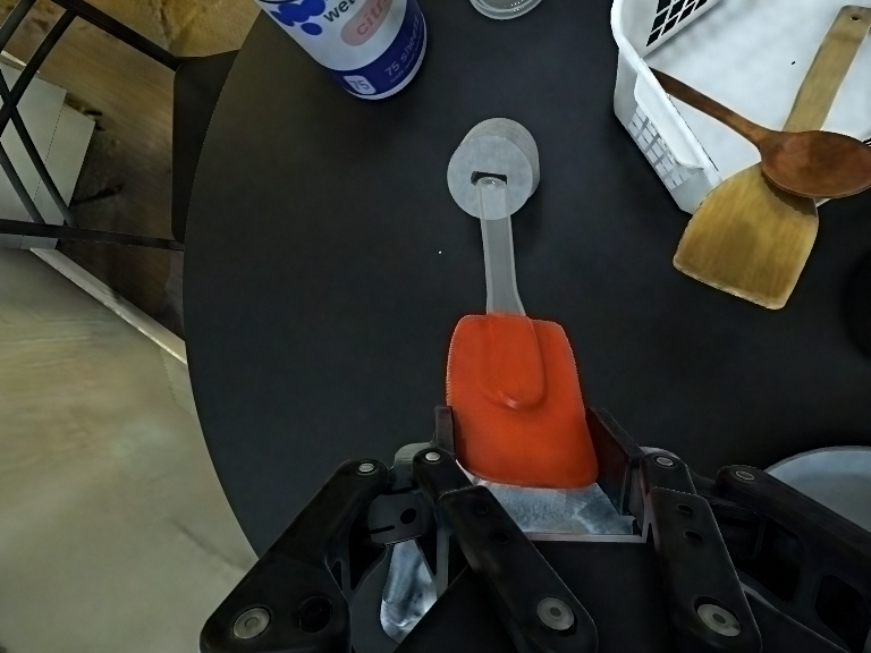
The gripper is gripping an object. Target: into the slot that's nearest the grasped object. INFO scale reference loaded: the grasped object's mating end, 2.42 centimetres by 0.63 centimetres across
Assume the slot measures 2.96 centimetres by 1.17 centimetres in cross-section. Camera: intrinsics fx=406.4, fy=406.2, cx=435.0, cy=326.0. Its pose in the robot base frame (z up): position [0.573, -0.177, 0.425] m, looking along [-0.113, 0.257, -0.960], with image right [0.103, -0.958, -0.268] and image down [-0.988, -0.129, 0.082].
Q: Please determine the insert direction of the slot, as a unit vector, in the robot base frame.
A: [0.59, 0.00, -0.81]
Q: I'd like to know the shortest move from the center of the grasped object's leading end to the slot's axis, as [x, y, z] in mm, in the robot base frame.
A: [-1.6, 1.7, -1.2]
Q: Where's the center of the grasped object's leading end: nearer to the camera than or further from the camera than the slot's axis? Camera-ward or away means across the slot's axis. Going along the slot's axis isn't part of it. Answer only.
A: Nearer
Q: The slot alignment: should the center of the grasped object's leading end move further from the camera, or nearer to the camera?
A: Further
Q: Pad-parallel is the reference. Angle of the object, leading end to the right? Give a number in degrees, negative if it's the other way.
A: +1
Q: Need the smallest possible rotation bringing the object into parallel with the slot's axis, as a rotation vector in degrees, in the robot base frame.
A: [-11, 2, -8]
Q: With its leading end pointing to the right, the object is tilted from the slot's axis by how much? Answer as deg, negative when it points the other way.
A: -13
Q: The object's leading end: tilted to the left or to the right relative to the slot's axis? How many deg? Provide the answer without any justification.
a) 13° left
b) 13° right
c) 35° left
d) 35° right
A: a
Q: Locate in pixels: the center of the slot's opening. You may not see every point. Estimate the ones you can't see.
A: (488,180)
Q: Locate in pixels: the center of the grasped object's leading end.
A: (490,179)
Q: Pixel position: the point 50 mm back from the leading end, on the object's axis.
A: (494,209)
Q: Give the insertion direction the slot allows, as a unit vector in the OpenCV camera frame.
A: [0.28, -0.65, 0.71]
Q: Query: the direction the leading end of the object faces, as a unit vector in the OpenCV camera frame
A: [0.04, -0.69, 0.73]
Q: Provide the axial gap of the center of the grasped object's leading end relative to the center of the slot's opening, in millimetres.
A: 3 mm
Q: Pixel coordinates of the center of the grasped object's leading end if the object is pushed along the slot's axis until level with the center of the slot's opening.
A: (490,177)
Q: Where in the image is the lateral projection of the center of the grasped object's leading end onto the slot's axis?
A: (488,181)
